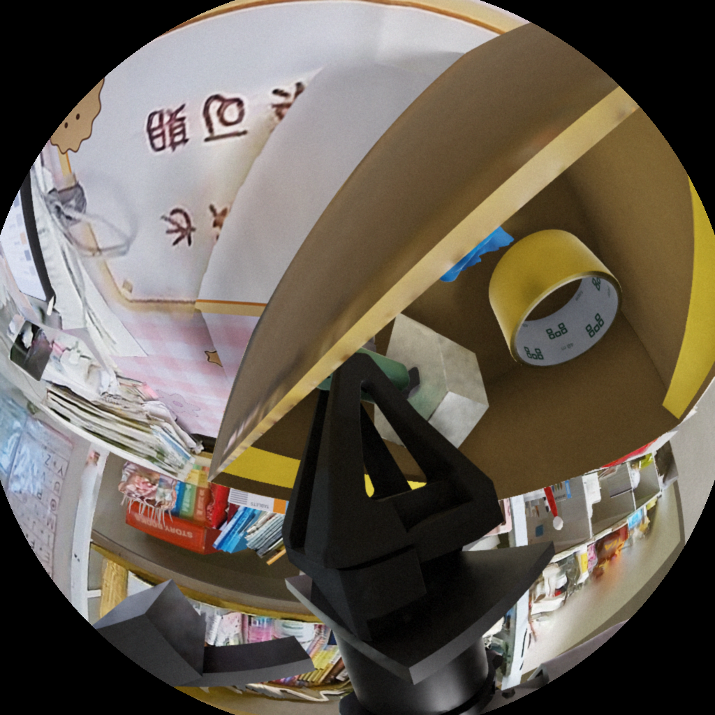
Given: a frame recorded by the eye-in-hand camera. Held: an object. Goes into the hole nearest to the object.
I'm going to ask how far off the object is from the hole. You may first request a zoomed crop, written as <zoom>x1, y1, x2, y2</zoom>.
<zoom>360, 350, 460, 450</zoom>
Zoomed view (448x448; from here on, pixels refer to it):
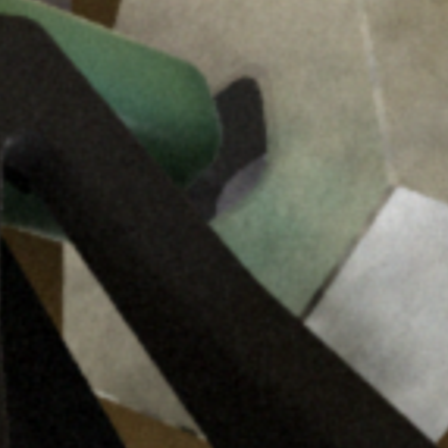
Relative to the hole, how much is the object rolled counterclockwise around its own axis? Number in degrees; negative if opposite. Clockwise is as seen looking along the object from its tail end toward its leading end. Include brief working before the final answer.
Across its leading end, its midline runs from [122, 221] to [226, 110]
Matched to the hole, that would run from [121, 206] to [229, 126]
So it's rolled about 12° counterclockwise
So: 12
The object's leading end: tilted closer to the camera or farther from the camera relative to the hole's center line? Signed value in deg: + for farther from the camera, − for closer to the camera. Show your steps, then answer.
Leading end at [172, 168]
10 mm back along its center line: [101, 144]
If it were straight, that would be at [101, 144]
The difference has a component of 0.2 px farther from the camera
At about 4.3 px/mm, that's 0.2 / 4.3 = 0.0 mm
Its tail end leans asin(0.0 / 10) = 0° that way
So: 0
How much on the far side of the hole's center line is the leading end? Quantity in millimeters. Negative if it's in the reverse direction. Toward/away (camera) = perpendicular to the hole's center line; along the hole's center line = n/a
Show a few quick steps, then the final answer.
Leading end at [172, 168], hole at [195, 169]
Gap along the axis ≈ 2.0 mm
Pushed straight in, it lands at [185, 173]
Its miss has a component of 7.6 px farther from the camera
Scale that way ≈ 4.71 px/mm
Offset = 7.6 / 4.71 = 1.6 mm
So: 1.6
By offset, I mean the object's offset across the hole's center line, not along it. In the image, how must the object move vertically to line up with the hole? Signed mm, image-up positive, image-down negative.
+0.8 mm
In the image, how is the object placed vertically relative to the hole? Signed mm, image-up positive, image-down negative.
-0.8 mm
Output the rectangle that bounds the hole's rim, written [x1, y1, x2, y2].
[132, 77, 267, 256]
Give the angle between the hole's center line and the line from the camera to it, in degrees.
56
